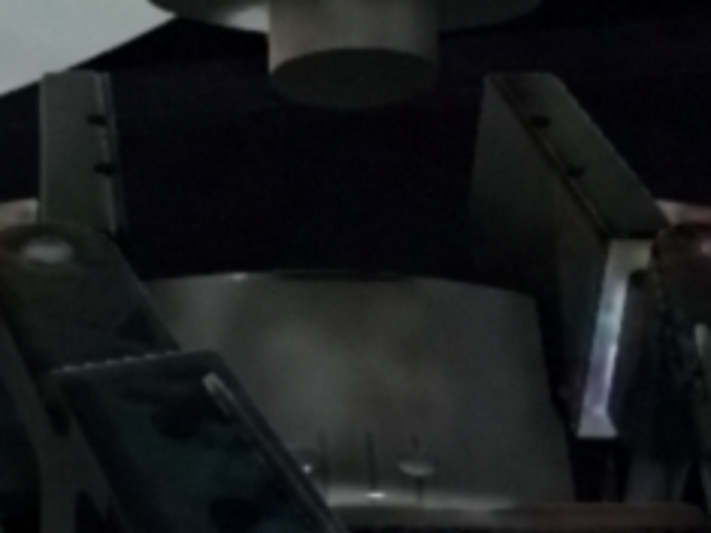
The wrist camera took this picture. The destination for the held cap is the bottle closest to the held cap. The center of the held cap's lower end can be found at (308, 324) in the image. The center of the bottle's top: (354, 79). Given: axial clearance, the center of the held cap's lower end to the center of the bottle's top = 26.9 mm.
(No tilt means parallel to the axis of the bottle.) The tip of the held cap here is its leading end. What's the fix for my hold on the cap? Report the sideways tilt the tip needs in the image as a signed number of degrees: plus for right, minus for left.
2°
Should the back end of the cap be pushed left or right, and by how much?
Left, 2°
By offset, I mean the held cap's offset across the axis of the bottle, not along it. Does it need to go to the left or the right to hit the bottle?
right
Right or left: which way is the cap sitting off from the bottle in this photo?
left
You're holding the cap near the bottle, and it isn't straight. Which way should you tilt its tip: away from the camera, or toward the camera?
toward
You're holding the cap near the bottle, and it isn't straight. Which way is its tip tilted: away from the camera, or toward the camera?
away
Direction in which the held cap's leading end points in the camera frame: [0.02, -0.87, 0.49]
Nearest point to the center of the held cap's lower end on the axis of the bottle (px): (366, 324)
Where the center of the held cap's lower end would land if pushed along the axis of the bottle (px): (299, 80)
